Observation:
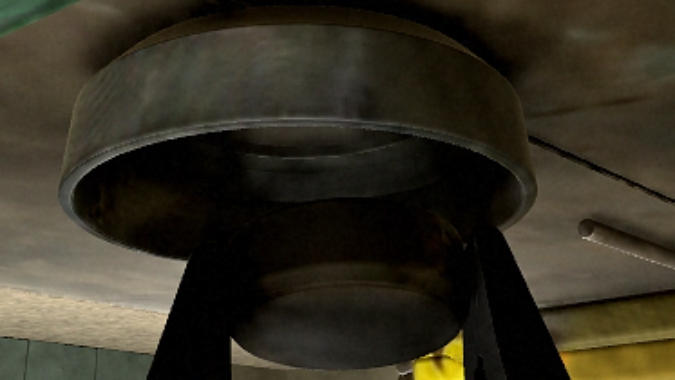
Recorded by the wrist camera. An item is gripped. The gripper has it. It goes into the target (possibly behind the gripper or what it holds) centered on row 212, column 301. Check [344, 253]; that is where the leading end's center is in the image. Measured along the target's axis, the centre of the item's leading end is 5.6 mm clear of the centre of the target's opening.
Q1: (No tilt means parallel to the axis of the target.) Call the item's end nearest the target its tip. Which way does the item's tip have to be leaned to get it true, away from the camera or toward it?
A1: Toward
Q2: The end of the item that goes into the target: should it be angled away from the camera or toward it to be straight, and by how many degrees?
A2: Toward the camera, 11°
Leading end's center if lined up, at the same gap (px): [301, 253]
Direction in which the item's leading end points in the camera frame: [-0.04, -0.83, 0.55]
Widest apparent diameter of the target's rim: 449 px
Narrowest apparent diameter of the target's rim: 140 px
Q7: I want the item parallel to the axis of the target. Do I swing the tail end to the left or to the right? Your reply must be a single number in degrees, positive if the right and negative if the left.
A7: 0
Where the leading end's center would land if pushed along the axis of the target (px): [343, 213]
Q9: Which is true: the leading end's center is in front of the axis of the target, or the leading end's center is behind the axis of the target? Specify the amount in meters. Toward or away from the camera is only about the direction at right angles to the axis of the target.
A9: Behind, 0.0007 m
